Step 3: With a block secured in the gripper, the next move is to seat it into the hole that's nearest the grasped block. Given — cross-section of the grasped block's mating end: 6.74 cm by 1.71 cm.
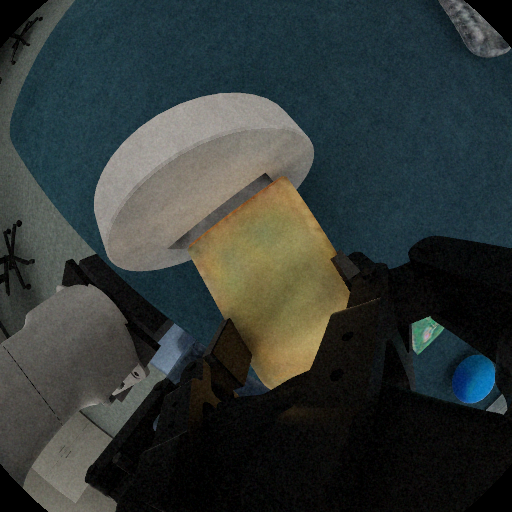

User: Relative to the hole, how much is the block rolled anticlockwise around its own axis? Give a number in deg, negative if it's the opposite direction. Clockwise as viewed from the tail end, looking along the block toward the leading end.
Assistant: -1
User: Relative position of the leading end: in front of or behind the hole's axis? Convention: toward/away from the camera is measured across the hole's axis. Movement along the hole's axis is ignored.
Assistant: Behind
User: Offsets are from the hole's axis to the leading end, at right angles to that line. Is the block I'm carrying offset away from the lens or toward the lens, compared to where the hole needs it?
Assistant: It's offset away from the lens.
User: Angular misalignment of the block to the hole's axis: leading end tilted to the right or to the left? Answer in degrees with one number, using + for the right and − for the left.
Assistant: -1
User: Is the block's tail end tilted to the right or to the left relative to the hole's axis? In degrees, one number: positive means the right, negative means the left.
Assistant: 1
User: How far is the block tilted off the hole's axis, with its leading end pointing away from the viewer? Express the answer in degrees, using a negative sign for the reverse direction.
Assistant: -1
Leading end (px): (236, 212)
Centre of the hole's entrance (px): (218, 215)
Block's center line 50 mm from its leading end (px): (284, 290)
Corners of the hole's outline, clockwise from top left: (166, 249), (265, 172), (274, 182), (185, 249)
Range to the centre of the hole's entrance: 12.5 cm
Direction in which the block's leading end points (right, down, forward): [-0.52, -0.85, 0.12]
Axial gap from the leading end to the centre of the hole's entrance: 2.2 mm
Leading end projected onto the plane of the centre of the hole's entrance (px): (234, 208)
